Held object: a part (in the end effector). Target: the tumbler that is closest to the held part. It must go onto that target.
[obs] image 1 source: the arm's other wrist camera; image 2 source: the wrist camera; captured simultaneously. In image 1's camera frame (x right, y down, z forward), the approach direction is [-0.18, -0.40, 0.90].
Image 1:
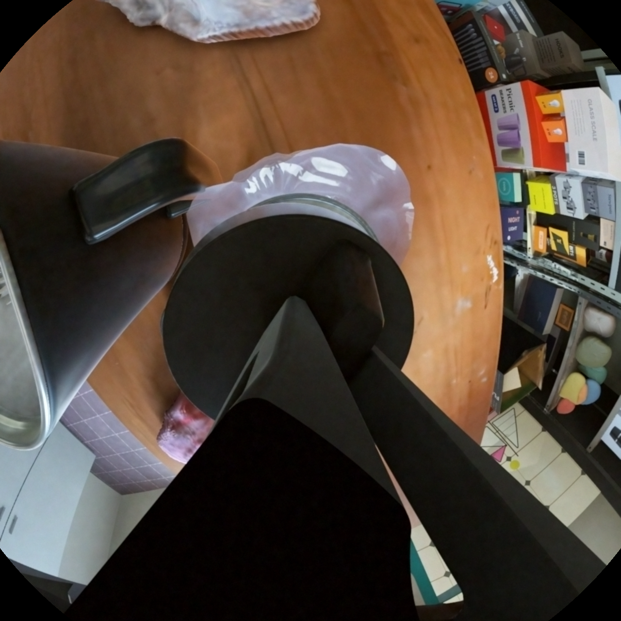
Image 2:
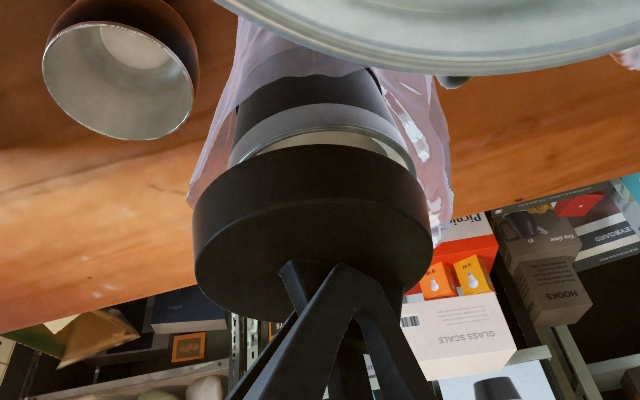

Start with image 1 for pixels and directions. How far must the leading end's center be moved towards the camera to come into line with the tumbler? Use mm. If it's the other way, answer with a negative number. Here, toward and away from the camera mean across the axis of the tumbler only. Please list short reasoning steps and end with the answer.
Image 1: leading end at (288, 324), tumbler at (301, 288)
Image 2: leading end at (311, 228), tumbler at (322, 200)
Let g be the gap along the axis, d the offset away from image 1's camera, and s the offset to the right in image 1
s ≈ -8.1 mm
In image 1 it looks 8.4 mm out along the axis: 0.36 g + 0.93 d + 0.11 s = 8.4
In image 2 it looks 8.4 mm out along the axis: 0.78 g + 0.1 d + 0.62 s = 8.4
Solving: g = 16.8 mm, d = 3.5 mm
=> 3.5

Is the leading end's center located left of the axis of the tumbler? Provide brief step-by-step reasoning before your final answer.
Leading end at (288, 324), tumbler at (301, 288)
Gap along the axis ≈ 16.8 mm
Pushed straight on, it lands at (283, 304)
Its miss has a component of 21.9 px left
Scale that way ≈ 2.69 px/mm
Offset = 21.9 / 2.69 = 8.1 mm
=> Yes

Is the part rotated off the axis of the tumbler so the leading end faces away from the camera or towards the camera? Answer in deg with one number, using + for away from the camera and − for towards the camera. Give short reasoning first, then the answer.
Leading end at (288, 324)
10 mm back along its center line: (291, 339)
If it were straight, that would be at (291, 339)
The difference has a component of 0.1 px away from the camera
At about 3.03 px/mm, that's 0.1 / 3.03 = 0.0 mm
Its tail end leans asin(0.0 / 10) = 0° that way
=> 0
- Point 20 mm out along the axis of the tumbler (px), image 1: (311, 310)
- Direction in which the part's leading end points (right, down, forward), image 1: [-0.18, -0.40, 0.90]
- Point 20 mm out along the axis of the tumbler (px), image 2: (328, 246)
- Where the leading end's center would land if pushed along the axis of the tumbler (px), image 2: (307, 189)
